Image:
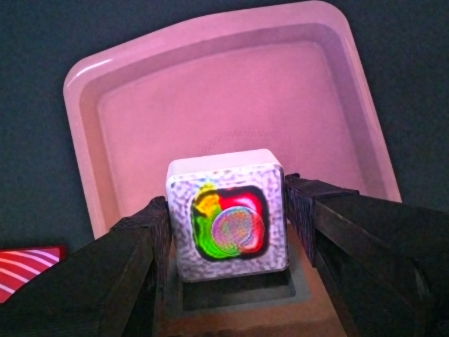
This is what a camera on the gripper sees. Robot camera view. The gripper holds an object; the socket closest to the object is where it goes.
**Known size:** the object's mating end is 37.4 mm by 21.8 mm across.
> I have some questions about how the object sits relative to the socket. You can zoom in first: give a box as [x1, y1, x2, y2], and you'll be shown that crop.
[140, 97, 380, 337]
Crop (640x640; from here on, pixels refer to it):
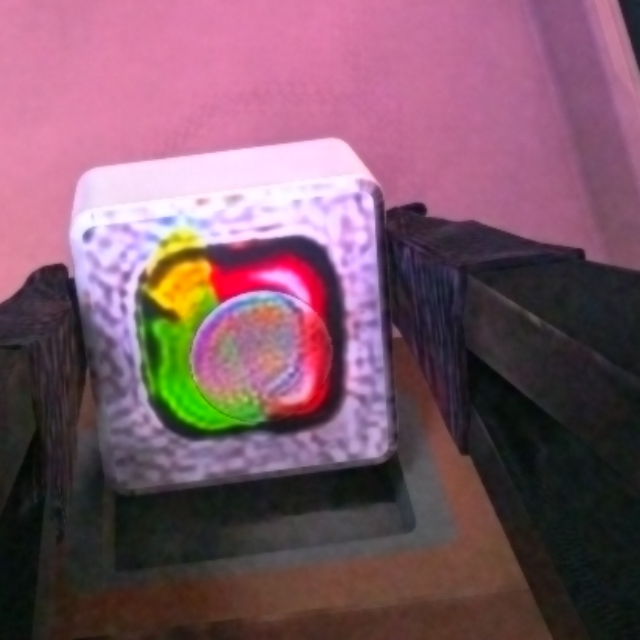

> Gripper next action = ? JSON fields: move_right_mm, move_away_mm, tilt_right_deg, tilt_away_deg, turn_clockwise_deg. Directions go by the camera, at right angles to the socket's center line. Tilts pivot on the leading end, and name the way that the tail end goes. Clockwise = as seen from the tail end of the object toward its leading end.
{"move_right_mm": 0.0, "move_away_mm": -3.5, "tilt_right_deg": 0, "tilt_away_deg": -16, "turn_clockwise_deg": 2}
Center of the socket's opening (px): (252, 483)
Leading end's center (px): (248, 446)
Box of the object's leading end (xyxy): [111, 397, 398, 503]
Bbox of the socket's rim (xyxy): [102, 405, 420, 573]
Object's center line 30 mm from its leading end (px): (226, 231)
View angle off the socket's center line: 45°
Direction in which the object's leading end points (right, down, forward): [0.10, 0.96, 0.26]
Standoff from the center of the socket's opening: 3 mm
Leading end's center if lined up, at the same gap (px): (250, 465)
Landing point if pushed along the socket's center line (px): (250, 465)
